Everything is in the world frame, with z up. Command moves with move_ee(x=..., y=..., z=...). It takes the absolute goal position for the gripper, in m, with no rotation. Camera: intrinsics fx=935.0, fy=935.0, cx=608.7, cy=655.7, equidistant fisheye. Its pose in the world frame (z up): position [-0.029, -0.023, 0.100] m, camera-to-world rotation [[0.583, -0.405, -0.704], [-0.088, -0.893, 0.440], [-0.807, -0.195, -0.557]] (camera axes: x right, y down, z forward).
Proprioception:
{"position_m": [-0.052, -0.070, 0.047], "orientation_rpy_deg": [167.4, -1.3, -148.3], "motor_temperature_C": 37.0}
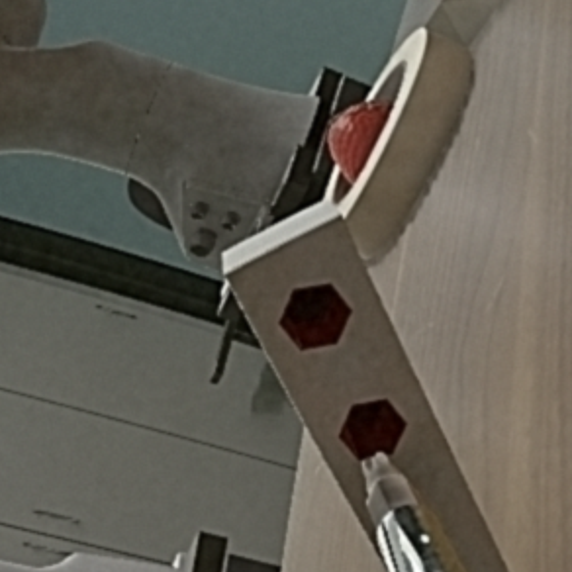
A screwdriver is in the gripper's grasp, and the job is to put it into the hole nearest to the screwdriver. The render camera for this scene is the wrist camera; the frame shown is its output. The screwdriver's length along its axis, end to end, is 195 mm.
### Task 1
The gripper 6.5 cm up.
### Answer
move_ee(x=-0.052, y=-0.070, z=0.112)
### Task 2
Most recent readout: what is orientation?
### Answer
[167.4, -1.3, -148.3]
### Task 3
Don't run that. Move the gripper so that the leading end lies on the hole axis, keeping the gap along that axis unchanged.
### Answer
move_ee(x=-0.051, y=-0.069, z=0.046)
